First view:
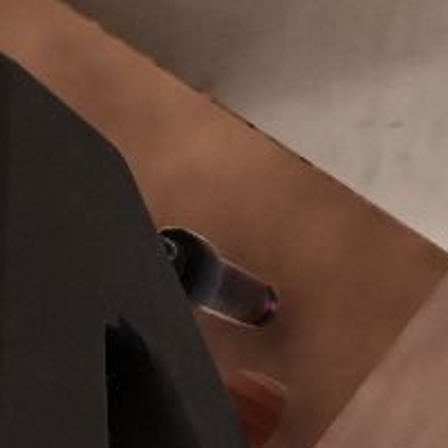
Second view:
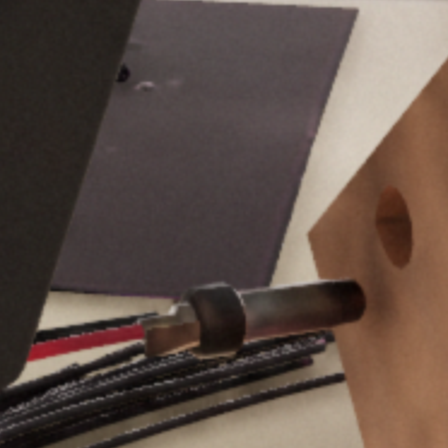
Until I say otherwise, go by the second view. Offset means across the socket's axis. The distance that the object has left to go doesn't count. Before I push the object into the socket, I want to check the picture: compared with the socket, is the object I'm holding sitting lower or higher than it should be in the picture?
lower
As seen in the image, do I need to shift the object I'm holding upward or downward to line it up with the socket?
upward
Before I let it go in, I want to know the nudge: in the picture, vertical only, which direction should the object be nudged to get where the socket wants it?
Up
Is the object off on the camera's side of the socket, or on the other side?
the other side
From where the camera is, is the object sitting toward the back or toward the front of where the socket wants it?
back
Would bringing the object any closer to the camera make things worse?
No
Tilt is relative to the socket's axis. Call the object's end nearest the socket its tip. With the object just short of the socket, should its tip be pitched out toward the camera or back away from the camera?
Out toward the camera
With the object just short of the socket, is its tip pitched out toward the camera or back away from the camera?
Back away from the camera
